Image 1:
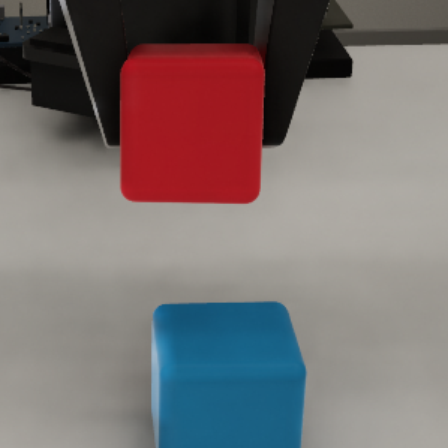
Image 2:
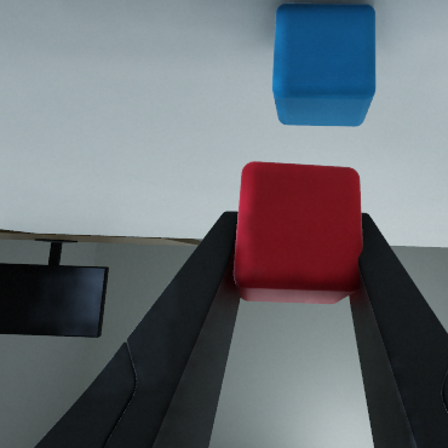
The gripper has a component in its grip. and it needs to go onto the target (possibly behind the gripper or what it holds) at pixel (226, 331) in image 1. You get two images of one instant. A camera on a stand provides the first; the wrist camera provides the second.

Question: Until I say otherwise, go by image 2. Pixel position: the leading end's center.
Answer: (296, 183)
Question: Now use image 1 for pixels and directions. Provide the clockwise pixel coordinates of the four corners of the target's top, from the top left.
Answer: (154, 299), (284, 297), (306, 365), (163, 368)
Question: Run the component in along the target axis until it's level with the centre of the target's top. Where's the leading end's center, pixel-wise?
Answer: (188, 296)
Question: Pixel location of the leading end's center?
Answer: (190, 189)
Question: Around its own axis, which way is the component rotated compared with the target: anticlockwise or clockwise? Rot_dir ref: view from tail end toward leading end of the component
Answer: clockwise
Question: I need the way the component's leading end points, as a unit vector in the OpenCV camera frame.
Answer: [0.02, 0.96, 0.28]
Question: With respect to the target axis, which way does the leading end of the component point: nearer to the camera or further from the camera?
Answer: nearer
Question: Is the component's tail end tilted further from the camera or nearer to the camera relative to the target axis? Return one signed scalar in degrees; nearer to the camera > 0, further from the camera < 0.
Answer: -12
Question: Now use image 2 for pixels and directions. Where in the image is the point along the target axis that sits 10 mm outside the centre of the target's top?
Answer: (321, 148)
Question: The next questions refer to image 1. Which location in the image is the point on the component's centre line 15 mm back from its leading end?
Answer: (192, 110)
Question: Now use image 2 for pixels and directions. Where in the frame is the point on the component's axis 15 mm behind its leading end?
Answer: (295, 246)
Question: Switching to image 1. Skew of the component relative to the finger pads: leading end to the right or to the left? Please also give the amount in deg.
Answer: 0°
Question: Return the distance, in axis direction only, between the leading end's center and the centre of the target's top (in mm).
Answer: 23 mm
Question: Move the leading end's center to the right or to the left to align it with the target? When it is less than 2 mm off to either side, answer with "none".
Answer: right
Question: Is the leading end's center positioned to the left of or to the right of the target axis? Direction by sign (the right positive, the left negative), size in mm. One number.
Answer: -7
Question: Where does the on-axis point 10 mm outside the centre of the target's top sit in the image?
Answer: (228, 284)
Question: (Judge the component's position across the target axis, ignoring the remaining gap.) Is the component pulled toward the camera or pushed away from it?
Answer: pushed
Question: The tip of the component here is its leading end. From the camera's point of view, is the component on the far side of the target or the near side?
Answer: The far side
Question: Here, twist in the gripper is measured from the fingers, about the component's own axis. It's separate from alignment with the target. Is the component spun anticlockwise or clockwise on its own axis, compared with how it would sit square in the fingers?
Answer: clockwise
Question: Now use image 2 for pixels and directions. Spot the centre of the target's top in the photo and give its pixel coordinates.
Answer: (322, 113)
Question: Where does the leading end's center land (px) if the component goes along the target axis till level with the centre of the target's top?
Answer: (299, 92)
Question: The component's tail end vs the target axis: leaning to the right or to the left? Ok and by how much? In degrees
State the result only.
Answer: right, 1°
